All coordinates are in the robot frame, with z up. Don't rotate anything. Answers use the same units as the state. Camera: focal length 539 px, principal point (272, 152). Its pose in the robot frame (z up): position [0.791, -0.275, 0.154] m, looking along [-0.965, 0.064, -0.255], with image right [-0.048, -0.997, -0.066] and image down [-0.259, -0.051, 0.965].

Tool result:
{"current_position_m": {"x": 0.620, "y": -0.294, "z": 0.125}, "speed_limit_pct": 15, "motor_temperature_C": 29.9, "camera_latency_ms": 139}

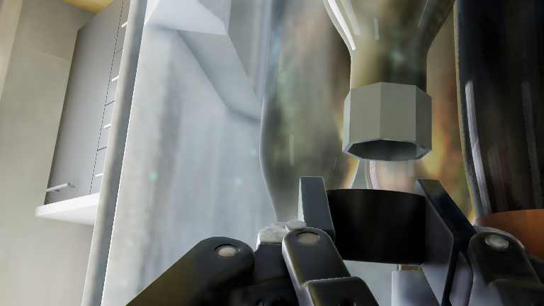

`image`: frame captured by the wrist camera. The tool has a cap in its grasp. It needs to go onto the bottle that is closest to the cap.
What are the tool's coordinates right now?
{"x": 0.620, "y": -0.294, "z": 0.125}
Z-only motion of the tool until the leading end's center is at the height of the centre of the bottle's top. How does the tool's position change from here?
{"x": 0.000, "y": 0.000, "z": -0.011}
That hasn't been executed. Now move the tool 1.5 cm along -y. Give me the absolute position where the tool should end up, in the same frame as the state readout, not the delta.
{"x": 0.620, "y": -0.309, "z": 0.125}
